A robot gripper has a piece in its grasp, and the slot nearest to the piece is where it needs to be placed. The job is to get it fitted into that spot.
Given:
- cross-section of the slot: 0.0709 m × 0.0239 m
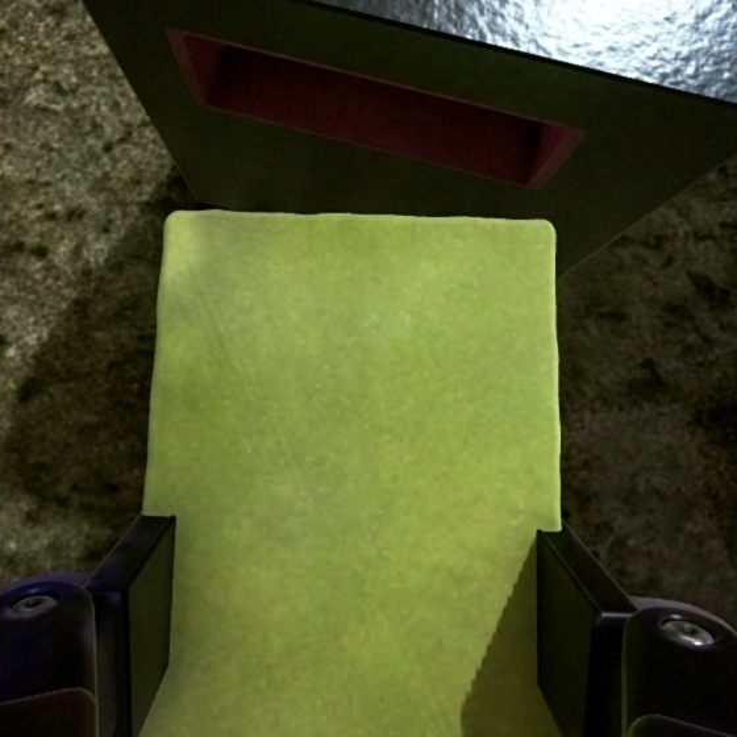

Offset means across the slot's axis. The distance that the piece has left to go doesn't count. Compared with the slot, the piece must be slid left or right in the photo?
Left

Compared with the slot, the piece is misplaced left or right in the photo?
Right

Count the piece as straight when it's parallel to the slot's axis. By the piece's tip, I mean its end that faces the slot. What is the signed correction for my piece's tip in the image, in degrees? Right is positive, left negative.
13°

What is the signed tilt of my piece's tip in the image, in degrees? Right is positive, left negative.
-13°

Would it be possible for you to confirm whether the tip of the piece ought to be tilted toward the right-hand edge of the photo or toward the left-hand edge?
It ought to be tilted toward the right-hand edge.

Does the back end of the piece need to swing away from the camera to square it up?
Yes

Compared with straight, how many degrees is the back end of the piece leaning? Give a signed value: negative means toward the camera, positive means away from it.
-2°

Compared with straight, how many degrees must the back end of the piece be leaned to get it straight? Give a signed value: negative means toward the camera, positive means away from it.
+2°
